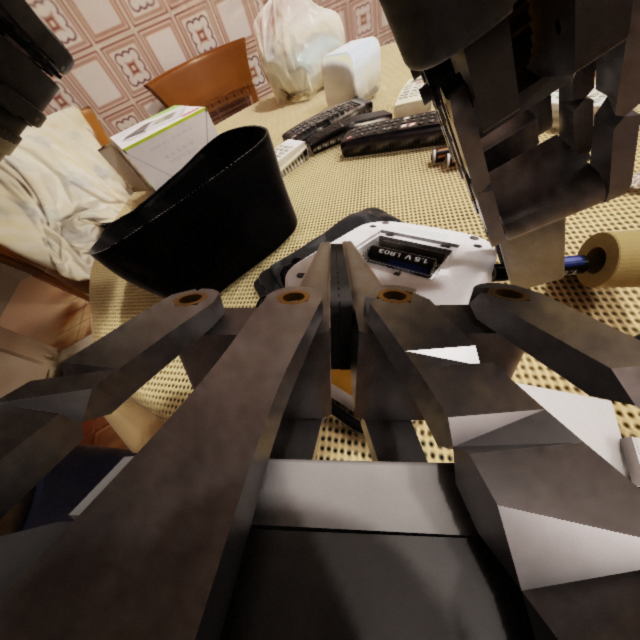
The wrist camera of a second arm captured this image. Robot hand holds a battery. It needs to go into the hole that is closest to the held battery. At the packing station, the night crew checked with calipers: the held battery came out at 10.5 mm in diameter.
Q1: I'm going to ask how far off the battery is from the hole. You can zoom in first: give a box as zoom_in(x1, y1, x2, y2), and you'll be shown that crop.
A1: zoom_in(540, 200, 640, 300)
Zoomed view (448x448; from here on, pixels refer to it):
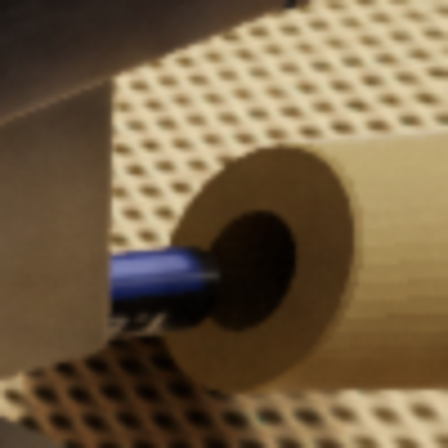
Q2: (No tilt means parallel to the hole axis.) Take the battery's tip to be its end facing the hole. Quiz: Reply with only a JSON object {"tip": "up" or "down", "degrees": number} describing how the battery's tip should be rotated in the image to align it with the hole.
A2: {"tip": "down", "degrees": 3.5}
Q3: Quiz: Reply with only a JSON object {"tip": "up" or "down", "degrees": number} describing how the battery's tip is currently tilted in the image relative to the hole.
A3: {"tip": "up", "degrees": 3.5}
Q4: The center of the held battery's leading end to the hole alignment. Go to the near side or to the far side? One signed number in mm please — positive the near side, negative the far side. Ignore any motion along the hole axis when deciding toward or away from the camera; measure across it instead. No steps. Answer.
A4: 1.7
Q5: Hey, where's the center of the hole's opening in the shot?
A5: (245, 271)
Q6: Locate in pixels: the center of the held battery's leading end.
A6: (188, 288)
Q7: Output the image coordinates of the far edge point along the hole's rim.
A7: (201, 274)
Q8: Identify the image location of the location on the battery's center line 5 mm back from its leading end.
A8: (139, 293)
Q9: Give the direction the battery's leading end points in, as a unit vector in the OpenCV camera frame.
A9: [0.97, -0.06, -0.24]
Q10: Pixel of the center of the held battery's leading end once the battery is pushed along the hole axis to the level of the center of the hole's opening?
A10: (232, 286)
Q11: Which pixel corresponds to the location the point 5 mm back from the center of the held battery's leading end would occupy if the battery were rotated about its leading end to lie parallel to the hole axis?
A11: (137, 290)
